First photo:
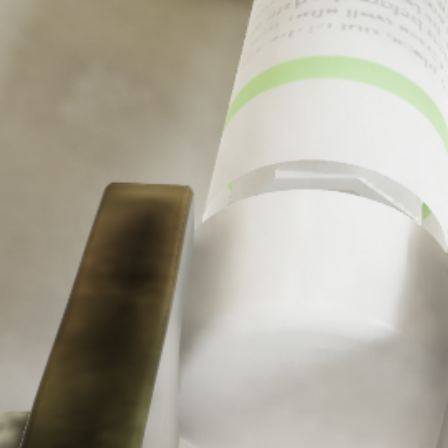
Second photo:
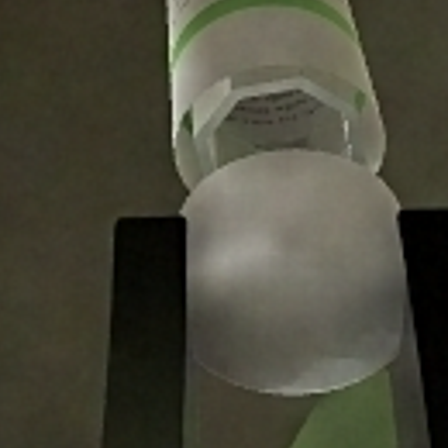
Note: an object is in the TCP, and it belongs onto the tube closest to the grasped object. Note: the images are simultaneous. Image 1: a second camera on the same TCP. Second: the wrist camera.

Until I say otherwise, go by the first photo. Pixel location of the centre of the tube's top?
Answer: [323, 249]
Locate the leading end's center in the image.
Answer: [316, 287]
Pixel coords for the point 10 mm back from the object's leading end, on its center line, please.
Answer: [310, 375]
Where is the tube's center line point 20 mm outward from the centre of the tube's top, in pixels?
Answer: [305, 415]
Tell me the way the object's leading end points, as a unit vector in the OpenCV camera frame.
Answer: [0.04, -0.70, 0.71]
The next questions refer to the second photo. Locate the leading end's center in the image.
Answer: [290, 234]
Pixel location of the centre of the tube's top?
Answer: [280, 150]
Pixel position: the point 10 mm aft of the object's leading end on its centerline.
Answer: [296, 300]
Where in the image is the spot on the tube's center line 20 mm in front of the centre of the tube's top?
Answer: [298, 274]
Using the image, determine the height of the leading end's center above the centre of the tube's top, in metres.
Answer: 0.009
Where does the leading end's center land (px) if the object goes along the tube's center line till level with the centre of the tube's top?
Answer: [282, 180]
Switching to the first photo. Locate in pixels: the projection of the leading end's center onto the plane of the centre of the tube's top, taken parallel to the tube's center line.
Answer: [324, 216]
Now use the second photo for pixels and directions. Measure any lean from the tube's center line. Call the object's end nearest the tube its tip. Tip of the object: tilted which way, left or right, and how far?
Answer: 2° to the right
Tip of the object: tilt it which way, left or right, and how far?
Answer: 2° to the left
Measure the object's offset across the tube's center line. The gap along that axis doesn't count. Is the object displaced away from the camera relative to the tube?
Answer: Yes
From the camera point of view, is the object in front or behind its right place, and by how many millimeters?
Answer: Behind, 4 mm
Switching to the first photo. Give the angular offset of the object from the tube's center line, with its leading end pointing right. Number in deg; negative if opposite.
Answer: -2
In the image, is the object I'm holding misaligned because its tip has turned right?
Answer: No
